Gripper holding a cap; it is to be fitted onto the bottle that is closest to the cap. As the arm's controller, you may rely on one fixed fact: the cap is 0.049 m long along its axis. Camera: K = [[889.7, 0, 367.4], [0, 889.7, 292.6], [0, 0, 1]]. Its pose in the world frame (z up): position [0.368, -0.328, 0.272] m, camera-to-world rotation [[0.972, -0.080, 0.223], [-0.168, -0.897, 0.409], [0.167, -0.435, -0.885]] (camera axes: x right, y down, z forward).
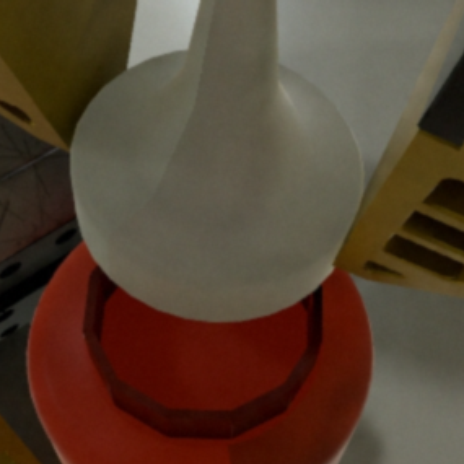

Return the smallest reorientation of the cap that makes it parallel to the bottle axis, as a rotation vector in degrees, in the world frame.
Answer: [2, -3, 0]

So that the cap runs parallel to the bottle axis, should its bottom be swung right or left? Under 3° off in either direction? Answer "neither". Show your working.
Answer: Bottom at [217, 204]
30 mm back along its center line: [232, 67]
If it were straight, that would be at [221, 73]
The difference has a component of 10.9 px right
At about 8.43 px/mm, that's 10.9 / 8.43 = 1.3 mm
Its top leans asin(1.3 / 30) = 2° that way, so its bottom points left
So: neither

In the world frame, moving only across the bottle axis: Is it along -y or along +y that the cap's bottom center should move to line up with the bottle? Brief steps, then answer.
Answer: Move right ≈ -1.2 mm, along [0.99, -0.12, 0.00]
Move to the far side ≈ -15.8 mm, along [0.12, 0.99, 0.00]
y: -1.2 × -0.12 + -15.8 × 0.99 = -15.5 mm
So: -y

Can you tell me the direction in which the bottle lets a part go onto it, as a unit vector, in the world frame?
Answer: [0.00, 0.00, -1.00]

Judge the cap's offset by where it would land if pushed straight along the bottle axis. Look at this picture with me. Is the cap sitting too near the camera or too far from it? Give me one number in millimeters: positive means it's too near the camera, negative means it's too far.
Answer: -15.8 mm

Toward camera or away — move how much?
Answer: 15.8 mm toward the camera.

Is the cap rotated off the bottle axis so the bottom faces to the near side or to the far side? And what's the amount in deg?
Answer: near side, 2°

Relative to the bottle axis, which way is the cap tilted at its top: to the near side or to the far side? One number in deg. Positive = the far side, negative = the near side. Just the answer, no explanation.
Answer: +2

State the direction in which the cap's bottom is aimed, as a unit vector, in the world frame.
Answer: [-0.05, -0.03, -1.00]

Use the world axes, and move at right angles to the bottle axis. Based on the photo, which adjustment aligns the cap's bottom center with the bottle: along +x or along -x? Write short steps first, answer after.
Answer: Move right ≈ -1.2 mm, along [0.99, -0.12, 0.00]
Move to the far side ≈ -15.8 mm, along [0.12, 0.99, 0.00]
x: -1.2 × 0.99 + -15.8 × 0.12 = -3.1 mm
So: -x
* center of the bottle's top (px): [206, 307]
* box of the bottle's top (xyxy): [83, 206, 323, 420]
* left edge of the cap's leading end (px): [76, 194]
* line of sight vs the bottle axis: 25°
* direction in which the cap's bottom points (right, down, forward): [-0.21, 0.47, 0.86]
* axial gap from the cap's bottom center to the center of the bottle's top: 2.8 mm
